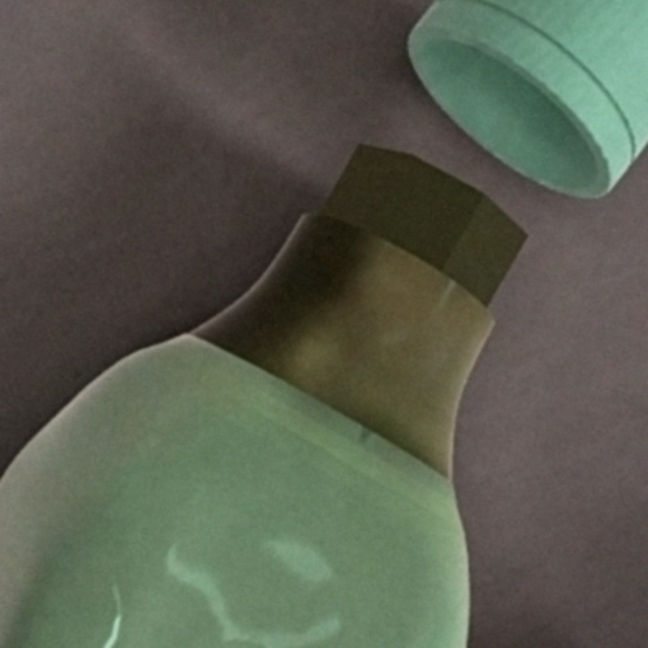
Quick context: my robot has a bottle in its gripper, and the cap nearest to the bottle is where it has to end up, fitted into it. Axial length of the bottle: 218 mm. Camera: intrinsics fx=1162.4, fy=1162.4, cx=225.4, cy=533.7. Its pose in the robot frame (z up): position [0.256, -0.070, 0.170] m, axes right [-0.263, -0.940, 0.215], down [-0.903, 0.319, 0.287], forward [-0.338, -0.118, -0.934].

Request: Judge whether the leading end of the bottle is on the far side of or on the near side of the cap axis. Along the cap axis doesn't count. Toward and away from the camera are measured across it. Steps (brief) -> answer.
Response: Leading end at [440, 198], cap at [506, 116]
Gap along the axis ≈ 11.5 mm
Pushed straight in, it lands at [497, 125]
Its miss has a component of 12.6 px to the far side
Scale that way ≈ 2.73 px/mm
Offset = 12.6 / 2.73 = 4.6 mm
So: far side
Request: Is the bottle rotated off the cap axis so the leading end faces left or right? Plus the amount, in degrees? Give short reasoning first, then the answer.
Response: Leading end at [440, 198]
50 mm back along its center line: [247, 538]
If it were straight, that would be at [199, 506]
The difference has a component of 57.0 px right
At about 7.62 px/mm, that's 57.0 / 7.62 = 7.5 mm
Its tail end leans asin(7.5 / 50) = 9° that way, so its leading end points left
So: 9° left
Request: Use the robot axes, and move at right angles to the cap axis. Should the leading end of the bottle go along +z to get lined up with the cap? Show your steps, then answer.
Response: Move right ≈ 0.2 mm, along [-0.77, -0.55, 0.32]
Move to the far side ≈ -4.6 mm, along [-0.27, -0.17, -0.95]
z: 0.2 × 0.32 + -4.6 × -0.95 = 4.4 mm
So: yes
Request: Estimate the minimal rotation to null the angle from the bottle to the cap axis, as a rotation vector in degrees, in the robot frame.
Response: [-3, -2, -8]
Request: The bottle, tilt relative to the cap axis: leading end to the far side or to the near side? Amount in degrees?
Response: 0°
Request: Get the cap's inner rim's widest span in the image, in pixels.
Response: 220
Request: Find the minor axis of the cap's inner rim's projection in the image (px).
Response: 76
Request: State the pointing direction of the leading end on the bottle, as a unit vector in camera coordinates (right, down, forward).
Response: [0.49, -0.87, -0.08]
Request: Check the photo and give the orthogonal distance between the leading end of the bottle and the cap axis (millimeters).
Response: 4.6
